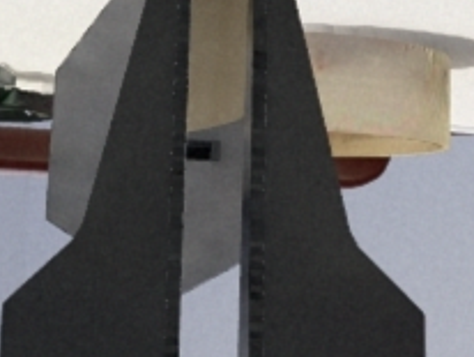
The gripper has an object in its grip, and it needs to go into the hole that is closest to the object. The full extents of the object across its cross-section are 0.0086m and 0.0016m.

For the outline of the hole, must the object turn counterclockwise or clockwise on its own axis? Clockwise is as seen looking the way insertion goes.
clockwise

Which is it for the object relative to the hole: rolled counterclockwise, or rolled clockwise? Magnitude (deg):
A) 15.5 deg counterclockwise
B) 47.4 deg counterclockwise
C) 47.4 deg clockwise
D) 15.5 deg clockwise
A

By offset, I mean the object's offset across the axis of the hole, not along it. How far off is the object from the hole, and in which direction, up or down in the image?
1.7 mm up

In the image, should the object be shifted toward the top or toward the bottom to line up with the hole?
Toward the bottom

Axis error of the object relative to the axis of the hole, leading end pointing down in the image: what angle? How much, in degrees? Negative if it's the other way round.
+14.2

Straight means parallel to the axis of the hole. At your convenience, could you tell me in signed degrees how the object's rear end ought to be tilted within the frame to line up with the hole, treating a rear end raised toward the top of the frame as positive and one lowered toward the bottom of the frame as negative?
-14.2°

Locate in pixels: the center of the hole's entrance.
[177, 149]

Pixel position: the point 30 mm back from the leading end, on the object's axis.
[215, 22]

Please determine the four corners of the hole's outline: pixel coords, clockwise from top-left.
[143, 139], [212, 141], [211, 159], [143, 156]

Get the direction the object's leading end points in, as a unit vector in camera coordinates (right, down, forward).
[-0.05, 0.46, 0.89]

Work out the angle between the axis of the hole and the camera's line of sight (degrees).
3.6 deg

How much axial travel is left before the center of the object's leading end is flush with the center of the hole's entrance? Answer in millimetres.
Hard to tell when looking along the axis: about 18 to 38 mm. A side view would help.

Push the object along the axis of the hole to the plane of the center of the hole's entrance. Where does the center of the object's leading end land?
[205, 136]

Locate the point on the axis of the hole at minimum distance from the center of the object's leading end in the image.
[177, 135]
